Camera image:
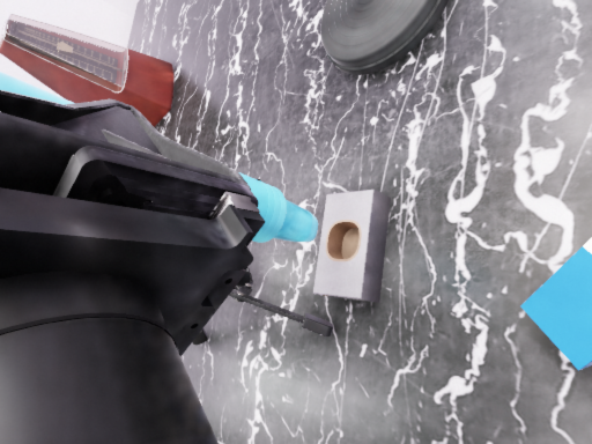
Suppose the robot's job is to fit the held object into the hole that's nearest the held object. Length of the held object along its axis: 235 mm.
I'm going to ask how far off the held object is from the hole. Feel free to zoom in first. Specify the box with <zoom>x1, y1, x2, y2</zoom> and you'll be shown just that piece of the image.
<zoom>230, 150, 390, 310</zoom>
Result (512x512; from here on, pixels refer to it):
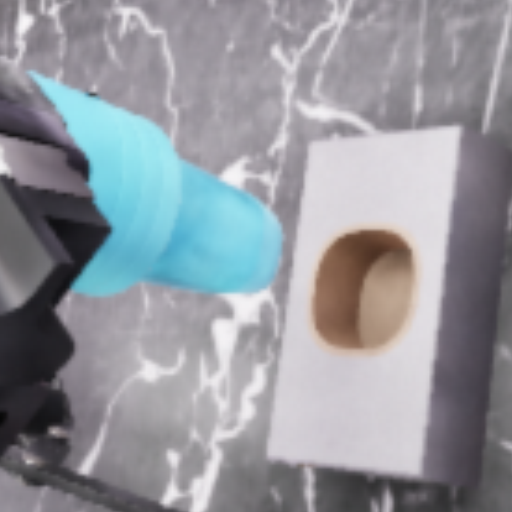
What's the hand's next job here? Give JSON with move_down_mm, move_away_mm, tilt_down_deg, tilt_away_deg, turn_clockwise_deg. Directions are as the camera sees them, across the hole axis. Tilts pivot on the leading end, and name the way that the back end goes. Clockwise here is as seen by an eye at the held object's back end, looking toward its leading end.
{"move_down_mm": -0.2, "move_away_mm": 0.2, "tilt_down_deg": 0, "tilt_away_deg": 1, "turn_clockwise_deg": 0}
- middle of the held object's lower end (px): [255, 254]
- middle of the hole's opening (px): [361, 289]
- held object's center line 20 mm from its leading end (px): [183, 229]
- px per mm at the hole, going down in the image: 4.8
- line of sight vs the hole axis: 40.2 degrees
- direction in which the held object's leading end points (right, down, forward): [0.69, 0.24, 0.69]
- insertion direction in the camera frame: [0.69, 0.24, 0.68]
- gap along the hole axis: 33.3 mm
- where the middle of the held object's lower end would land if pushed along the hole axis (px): [362, 290]
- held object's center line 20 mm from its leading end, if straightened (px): [182, 228]
